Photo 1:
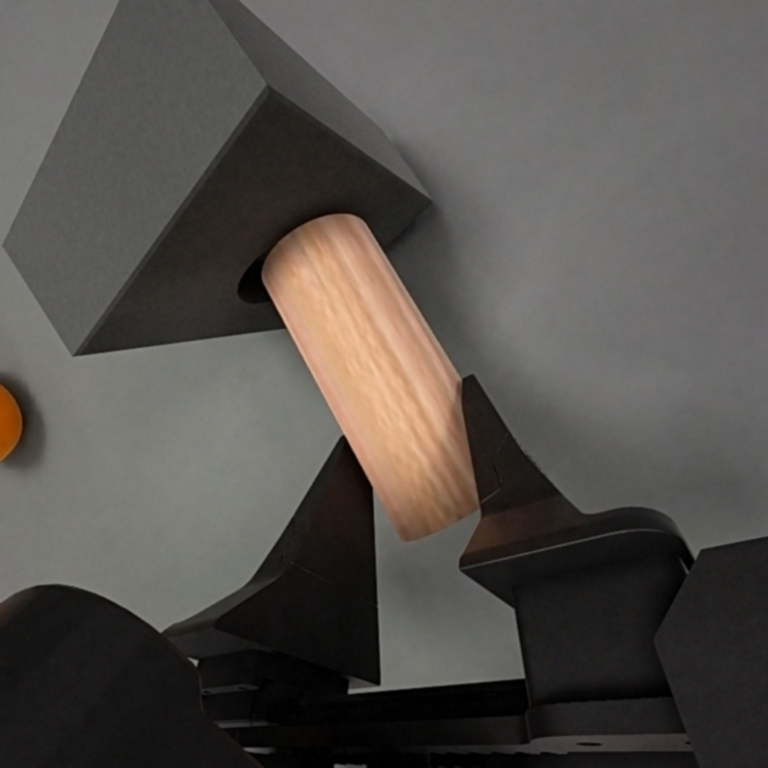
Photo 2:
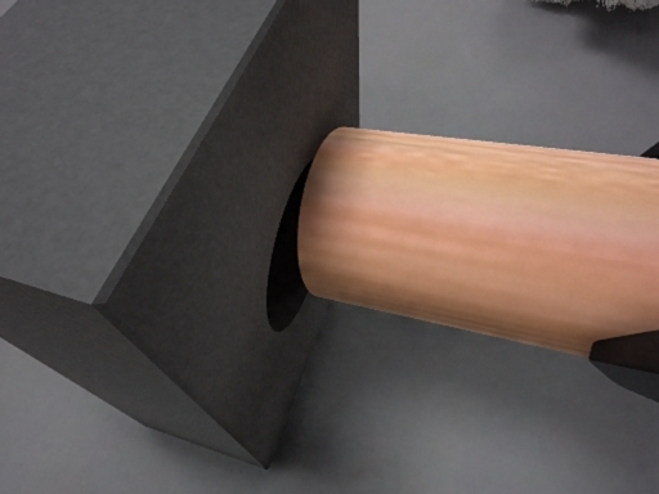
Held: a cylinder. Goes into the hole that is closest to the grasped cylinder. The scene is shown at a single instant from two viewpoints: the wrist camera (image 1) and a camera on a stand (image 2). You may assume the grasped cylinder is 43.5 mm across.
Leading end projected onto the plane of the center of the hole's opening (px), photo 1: (310, 248)
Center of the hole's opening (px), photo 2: (302, 244)

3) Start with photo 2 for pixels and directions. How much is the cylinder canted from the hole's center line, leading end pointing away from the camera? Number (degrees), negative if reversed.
7.8
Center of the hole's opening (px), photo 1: (290, 268)

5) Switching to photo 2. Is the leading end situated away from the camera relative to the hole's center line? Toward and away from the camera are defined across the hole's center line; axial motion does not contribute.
Yes
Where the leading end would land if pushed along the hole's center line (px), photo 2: (317, 209)
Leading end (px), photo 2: (333, 213)
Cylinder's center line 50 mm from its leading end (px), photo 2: (539, 247)

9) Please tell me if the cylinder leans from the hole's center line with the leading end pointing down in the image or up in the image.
Down

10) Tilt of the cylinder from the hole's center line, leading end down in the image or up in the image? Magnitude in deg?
Down, 3.5 deg
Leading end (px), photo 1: (316, 257)
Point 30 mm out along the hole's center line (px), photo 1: (333, 332)
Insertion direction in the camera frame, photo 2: [-0.95, -0.24, 0.21]
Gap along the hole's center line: 4.2 mm

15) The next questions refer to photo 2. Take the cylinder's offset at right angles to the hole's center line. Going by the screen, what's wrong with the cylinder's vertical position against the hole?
It's high

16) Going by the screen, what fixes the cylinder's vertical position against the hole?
Bring it lower
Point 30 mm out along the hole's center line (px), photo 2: (421, 275)
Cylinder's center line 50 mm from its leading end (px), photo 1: (382, 371)
